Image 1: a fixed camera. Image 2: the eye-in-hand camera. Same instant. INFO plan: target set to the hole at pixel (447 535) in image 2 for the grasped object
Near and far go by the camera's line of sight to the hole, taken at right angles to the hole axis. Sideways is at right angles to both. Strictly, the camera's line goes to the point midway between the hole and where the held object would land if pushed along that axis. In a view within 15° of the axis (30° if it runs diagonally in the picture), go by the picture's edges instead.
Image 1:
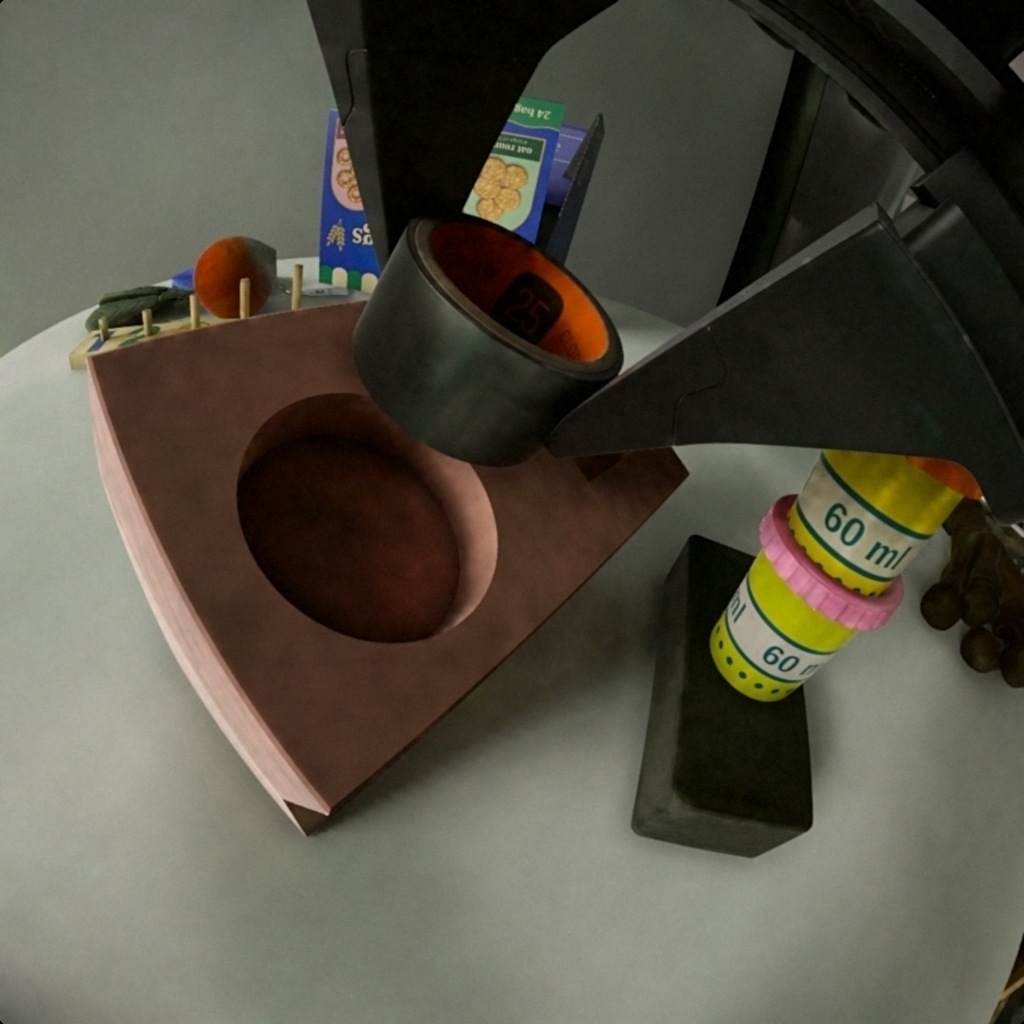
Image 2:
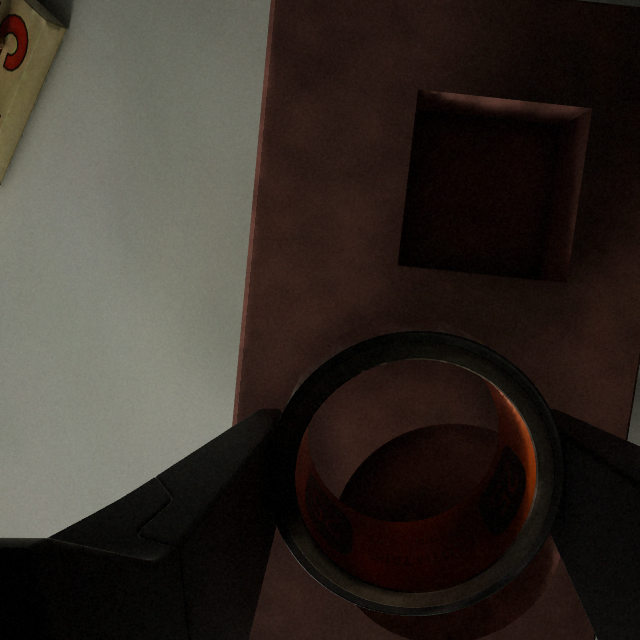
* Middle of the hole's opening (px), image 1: (378, 505)
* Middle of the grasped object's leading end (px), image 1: (457, 376)
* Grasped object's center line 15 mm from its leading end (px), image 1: (496, 325)
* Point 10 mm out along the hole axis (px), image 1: (400, 477)
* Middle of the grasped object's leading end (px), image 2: (402, 431)
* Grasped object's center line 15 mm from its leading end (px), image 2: (410, 456)
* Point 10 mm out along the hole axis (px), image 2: (458, 558)
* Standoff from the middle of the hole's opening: 11 mm
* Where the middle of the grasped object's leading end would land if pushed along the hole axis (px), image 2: (394, 416)
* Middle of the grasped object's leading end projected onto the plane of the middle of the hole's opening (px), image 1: (431, 408)
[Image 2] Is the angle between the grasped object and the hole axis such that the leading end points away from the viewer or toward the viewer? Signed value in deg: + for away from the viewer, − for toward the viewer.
+1
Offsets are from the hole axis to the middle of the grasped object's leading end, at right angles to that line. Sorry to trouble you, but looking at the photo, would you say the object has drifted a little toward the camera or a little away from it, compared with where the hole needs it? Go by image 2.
toward
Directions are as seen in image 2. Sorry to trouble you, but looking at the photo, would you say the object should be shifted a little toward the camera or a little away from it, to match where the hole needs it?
away
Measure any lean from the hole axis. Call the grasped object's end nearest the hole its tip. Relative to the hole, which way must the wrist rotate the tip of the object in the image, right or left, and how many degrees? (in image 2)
Left, 2 degrees
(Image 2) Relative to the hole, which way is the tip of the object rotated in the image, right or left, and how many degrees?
Right, 2 degrees
